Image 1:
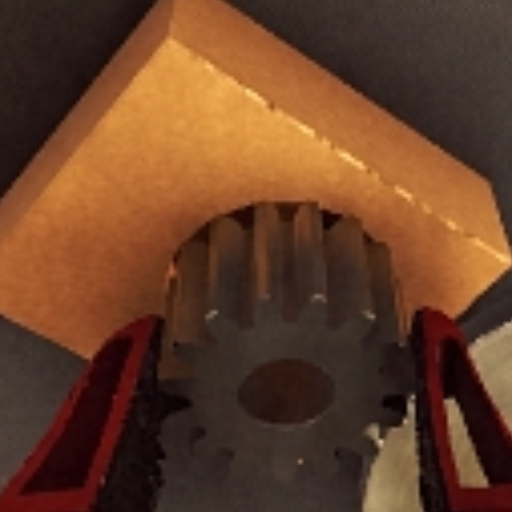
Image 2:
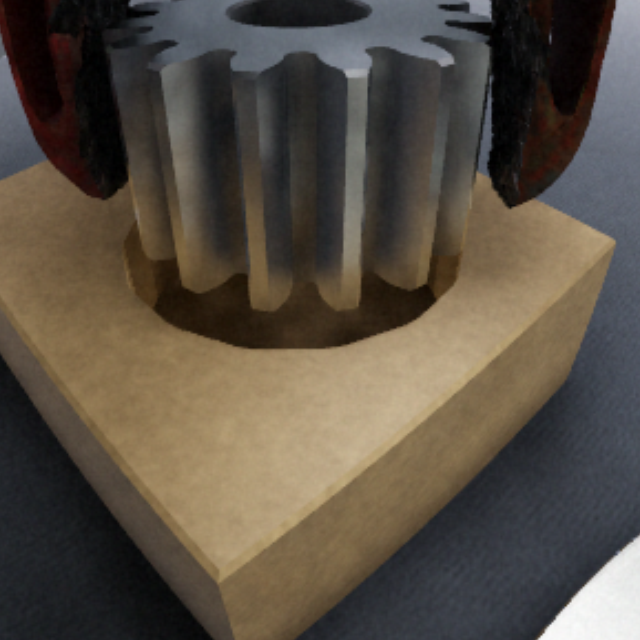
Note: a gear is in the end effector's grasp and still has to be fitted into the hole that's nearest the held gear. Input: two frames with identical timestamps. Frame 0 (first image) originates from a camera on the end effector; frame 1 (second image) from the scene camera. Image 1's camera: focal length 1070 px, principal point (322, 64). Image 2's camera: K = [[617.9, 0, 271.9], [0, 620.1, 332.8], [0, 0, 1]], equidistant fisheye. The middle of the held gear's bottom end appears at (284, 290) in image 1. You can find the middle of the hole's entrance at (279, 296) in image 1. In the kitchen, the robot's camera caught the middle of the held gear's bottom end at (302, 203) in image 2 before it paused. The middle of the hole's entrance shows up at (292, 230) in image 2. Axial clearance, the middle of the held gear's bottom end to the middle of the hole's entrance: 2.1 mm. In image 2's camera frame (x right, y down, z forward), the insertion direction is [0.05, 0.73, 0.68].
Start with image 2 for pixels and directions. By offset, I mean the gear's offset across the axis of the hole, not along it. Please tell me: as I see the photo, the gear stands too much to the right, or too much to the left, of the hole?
Too much to the right

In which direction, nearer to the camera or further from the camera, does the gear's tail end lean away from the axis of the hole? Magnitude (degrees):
Nearer, 1 deg

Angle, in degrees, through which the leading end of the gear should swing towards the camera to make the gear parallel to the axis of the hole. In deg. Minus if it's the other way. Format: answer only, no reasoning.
1

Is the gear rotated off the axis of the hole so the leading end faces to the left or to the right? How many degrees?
0 deg

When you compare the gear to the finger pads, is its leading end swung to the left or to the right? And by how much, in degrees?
Left, 1 deg

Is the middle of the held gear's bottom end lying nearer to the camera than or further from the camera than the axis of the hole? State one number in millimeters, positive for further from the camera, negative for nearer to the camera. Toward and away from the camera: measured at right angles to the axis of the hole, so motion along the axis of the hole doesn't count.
2.9

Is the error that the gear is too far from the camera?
Yes

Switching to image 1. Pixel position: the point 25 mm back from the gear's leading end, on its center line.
(287, 393)

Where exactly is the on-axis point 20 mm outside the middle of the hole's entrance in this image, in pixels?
(280, 374)

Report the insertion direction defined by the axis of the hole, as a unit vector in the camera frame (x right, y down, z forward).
[-0.04, -0.47, 0.88]

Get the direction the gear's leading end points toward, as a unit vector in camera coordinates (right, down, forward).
[-0.05, -0.49, 0.87]

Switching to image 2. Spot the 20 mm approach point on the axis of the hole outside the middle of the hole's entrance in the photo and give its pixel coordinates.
(286, 78)

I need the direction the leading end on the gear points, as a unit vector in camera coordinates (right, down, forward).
[0.04, 0.72, 0.70]

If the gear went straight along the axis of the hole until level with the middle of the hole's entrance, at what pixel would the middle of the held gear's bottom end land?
(303, 217)

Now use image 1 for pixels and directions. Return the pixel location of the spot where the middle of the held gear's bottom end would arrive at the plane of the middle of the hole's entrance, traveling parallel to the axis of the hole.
(284, 283)

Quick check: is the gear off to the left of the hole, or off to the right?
It's off to the right.

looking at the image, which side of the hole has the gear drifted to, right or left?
right
